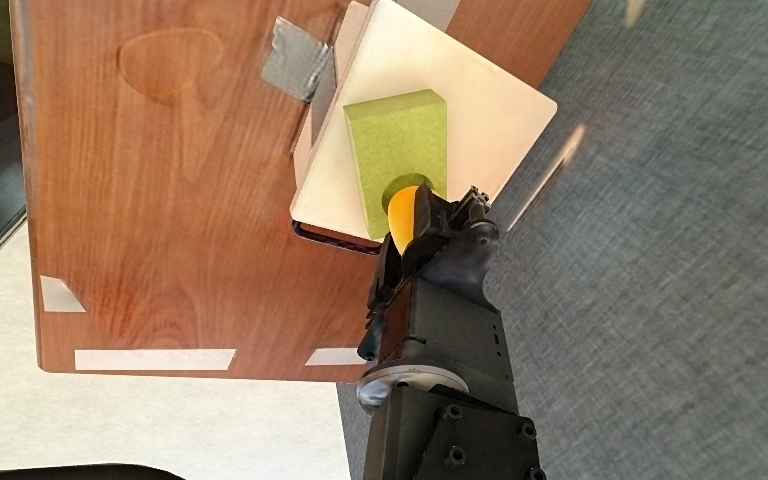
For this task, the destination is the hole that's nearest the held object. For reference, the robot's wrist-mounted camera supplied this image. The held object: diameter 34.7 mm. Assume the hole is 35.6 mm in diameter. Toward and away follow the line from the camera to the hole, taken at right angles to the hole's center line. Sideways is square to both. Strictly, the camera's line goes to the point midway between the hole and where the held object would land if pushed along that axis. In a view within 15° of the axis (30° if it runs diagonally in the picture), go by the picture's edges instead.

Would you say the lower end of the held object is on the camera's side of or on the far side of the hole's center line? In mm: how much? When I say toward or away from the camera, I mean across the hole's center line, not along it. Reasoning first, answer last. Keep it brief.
Leading end at [416, 210], hole at [408, 198]
Gap along the axis ≈ 15.2 mm
Pushed straight in, it lands at [409, 197]
Its miss has a component of 0.0 px towards the camera
Scale that way ≈ 1.27 px/mm
Offset = 0.0 / 1.27 = 0.0 mm
=> 0.0 mm
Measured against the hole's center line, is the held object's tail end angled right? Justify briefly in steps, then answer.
Leading end at [416, 210]
10 mm back along its center line: [416, 219]
If it were straight, that would be at [422, 219]
The difference has a component of 4.9 px left
At about 1.72 px/mm, that's 4.9 / 1.72 = 2.8 mm
Its tail end leans asin(2.8 / 10) = 16° that way, so its leading end points right
=> No
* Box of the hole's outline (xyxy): [381, 172, 434, 221]
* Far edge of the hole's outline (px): [419, 216]
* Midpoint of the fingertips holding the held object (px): [419, 220]
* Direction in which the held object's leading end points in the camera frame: [0.08, -0.62, 0.78]
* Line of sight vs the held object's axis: 34°
